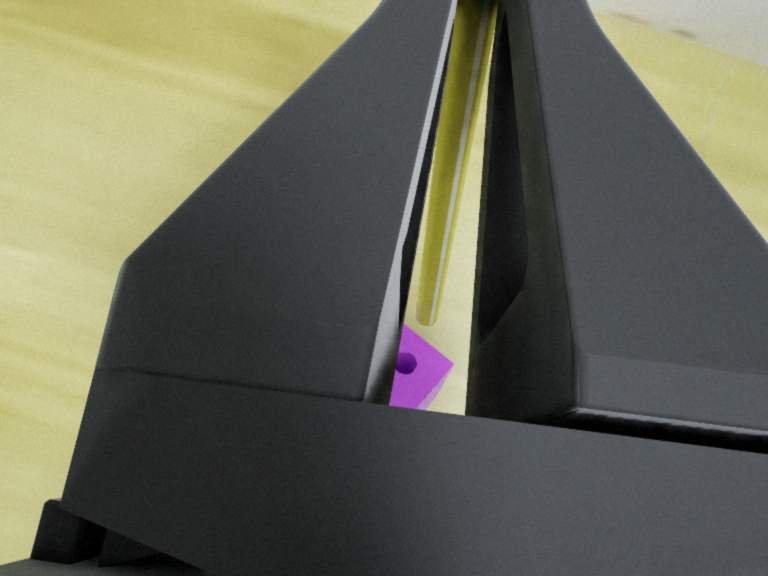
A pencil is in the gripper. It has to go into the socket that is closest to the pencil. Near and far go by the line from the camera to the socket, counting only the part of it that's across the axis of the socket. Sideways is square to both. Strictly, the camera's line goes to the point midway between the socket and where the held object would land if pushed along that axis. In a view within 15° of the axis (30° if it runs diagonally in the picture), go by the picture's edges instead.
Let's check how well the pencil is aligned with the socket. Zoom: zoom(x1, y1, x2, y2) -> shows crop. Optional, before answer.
zoom(320, 250, 490, 420)
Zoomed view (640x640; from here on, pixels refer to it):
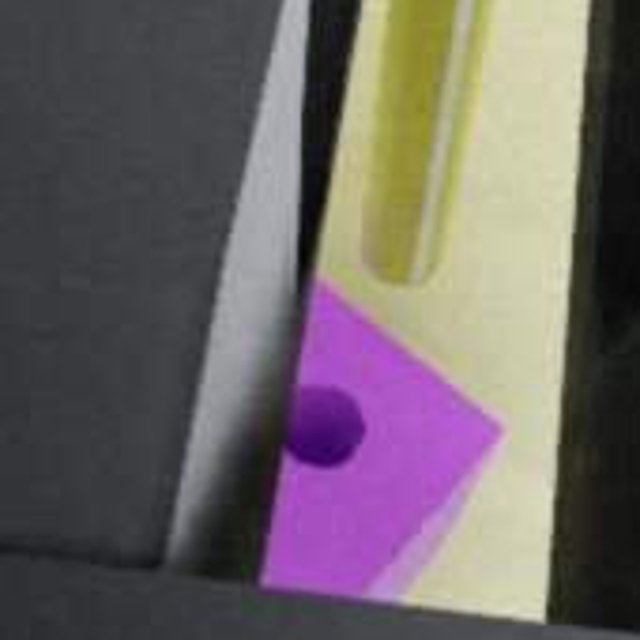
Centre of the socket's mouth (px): [319, 425]
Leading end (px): [402, 247]
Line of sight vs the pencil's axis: 27°
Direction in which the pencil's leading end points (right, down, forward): [-0.01, 0.49, 0.87]
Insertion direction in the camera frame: [-0.14, 0.52, 0.84]
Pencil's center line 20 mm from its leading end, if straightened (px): [451, 125]
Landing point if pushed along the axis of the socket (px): [347, 385]

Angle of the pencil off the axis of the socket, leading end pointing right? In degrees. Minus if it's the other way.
6

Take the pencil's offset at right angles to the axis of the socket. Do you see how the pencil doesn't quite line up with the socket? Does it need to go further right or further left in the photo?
It needs to go further left.

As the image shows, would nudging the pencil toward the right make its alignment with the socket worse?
Yes

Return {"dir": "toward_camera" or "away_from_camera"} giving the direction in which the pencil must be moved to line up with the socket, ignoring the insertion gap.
{"dir": "toward_camera"}

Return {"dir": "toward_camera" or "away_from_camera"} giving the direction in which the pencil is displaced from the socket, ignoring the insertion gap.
{"dir": "away_from_camera"}

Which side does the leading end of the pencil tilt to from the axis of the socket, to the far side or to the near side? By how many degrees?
5° to the far side

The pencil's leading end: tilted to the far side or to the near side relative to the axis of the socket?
Far side
